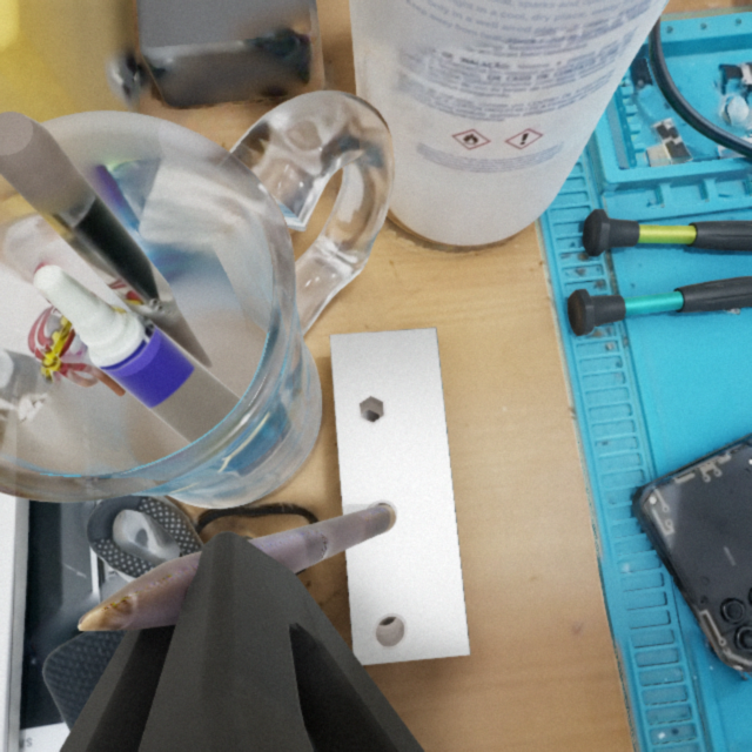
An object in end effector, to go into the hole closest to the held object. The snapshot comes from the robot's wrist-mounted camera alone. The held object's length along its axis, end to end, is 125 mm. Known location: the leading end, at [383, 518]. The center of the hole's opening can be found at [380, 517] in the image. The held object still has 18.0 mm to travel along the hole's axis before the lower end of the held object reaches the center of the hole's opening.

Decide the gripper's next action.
Swing the object's back end 15.1 degrees to the right and 2.6 degrees toward the top of the picture, pivoting on its leading end. Then push it straight in.
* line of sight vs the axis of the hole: 2.8 degrees
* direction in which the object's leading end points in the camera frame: [0.23, 0.14, 0.96]
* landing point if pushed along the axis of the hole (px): [381, 516]
